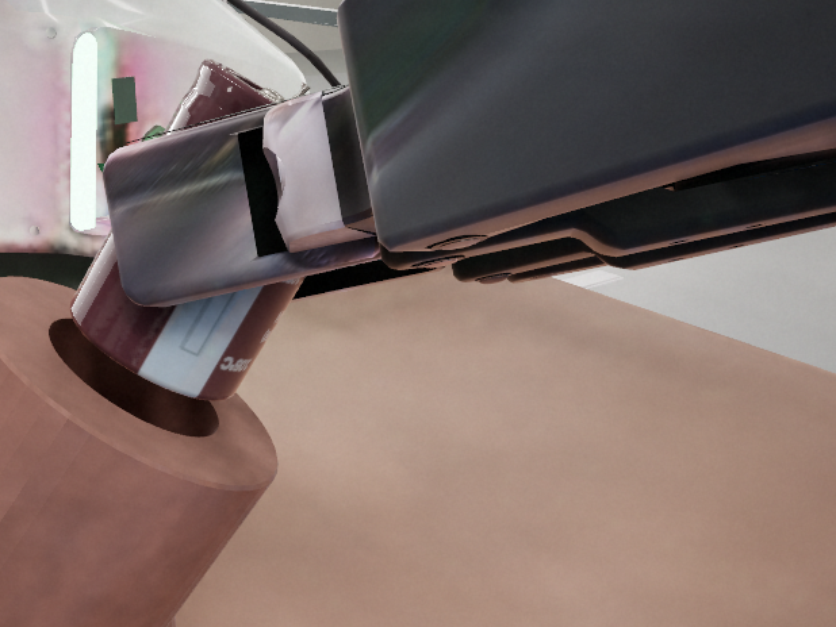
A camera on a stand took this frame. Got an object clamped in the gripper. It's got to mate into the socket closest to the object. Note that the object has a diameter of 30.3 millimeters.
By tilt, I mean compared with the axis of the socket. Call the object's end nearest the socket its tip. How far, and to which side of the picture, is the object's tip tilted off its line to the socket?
3.5° to the right
